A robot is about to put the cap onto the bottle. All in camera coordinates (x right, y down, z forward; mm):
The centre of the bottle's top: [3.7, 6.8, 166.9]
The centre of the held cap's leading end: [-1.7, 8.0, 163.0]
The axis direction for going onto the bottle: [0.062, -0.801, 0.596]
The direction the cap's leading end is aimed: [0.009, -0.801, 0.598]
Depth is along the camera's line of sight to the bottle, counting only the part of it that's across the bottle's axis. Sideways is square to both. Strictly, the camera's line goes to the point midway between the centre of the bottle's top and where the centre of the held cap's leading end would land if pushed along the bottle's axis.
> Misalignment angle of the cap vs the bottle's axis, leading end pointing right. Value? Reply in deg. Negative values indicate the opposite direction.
-3
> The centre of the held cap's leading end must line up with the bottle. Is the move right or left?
Right
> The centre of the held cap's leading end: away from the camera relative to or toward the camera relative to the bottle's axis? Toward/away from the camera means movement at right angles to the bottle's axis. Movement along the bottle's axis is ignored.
Toward
